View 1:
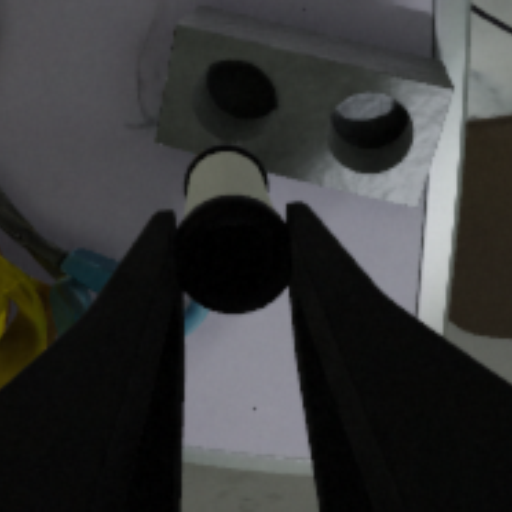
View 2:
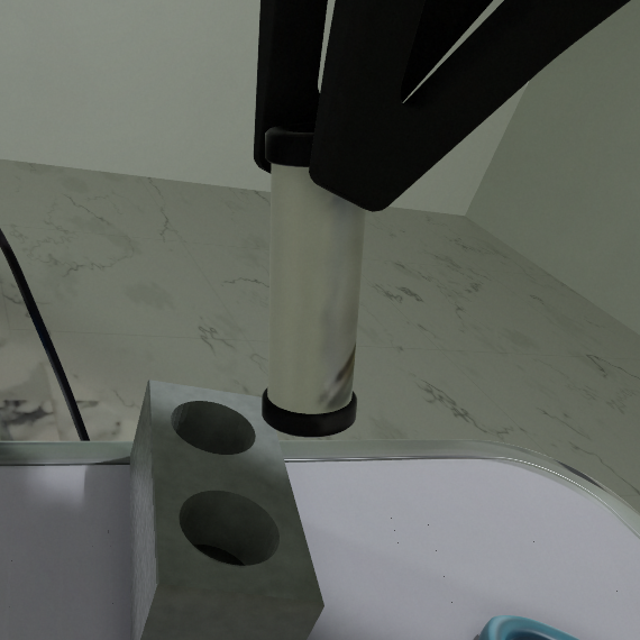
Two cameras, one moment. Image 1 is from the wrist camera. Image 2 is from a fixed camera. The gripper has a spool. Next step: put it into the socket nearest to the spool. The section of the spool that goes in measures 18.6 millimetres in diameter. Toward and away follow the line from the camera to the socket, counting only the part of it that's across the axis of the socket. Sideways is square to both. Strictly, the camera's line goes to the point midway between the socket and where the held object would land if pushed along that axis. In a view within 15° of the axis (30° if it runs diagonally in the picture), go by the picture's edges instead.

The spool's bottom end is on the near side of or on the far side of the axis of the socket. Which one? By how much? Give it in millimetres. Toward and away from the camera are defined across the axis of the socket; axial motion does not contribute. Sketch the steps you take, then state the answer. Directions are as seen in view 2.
View 2: leading end at [308, 416], socket at [229, 525]
View 1: leading end at [226, 183], socket at [234, 101]
Let g be the gap along the axis, d the offset away from view 2's camera, and s the offset to the right in view 2
s ≈ 6.8 mm
In view 2 it looks 26.4 mm out along the axis: 0.75 g + 0.66 d - 0.02 s = 26.4
In view 1 it looks 8.1 mm across the axis (right is positive): 1.0 d - 0.08 s = 8.1
Solving: g = 27.8 mm, d = 8.6 mm
So: Far side, 8.6 mm
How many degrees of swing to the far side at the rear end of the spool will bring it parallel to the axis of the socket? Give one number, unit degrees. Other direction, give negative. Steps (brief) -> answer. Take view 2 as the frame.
If it were straight, the spool would be seen about 59° from end-on
It's seen about 62° from end-on
Its rear end leans 62 - 59 = 3° to the far side, so its leading end points to the near side
So: -3
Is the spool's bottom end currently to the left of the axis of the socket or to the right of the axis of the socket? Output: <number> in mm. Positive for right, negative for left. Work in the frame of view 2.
6.8
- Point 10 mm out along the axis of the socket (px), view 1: [226, 113]
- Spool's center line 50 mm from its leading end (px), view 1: [224, 250]
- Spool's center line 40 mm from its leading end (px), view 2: [319, 214]
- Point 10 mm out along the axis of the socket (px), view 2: [242, 492]
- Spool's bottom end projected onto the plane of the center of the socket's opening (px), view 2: [267, 514]
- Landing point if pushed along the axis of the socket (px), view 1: [246, 139]
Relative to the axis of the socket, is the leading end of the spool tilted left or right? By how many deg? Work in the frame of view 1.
Left, 4°
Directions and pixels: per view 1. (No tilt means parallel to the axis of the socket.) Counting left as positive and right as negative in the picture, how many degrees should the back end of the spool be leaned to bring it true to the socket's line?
4°
